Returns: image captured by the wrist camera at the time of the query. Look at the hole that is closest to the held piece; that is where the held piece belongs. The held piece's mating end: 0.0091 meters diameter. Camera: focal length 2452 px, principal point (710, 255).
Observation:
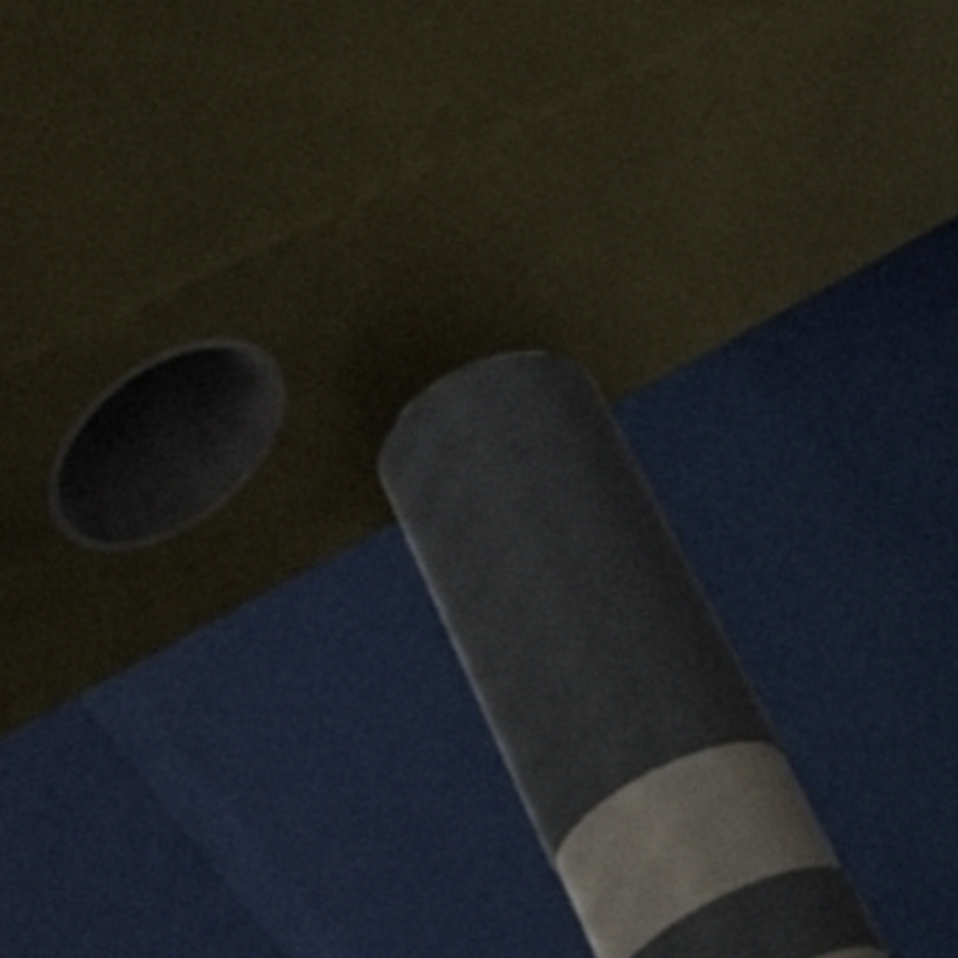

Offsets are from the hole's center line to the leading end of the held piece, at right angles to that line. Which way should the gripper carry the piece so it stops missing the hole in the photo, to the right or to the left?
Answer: It should carry it to the left.
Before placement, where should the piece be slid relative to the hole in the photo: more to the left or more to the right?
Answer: It should be slid more to the left.
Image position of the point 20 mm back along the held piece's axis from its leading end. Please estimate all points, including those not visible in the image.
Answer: (694, 860)
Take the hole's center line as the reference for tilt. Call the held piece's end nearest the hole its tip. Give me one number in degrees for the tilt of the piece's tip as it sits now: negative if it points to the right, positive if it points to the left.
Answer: -15°
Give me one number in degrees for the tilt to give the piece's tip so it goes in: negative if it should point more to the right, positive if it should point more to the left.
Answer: +15°
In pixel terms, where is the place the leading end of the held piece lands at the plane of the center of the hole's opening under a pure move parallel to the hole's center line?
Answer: (368, 297)
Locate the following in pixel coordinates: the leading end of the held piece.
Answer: (481, 416)
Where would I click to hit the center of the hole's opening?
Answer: (170, 446)
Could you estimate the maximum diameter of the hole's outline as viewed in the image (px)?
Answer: 251 px
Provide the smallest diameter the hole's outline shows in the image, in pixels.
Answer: 148 px
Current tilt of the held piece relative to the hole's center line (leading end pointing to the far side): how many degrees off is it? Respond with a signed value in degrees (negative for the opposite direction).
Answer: -2
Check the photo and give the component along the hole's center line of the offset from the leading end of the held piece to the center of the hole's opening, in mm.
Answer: 8 mm
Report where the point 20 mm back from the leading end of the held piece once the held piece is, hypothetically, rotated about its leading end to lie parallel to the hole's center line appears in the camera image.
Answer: (813, 764)
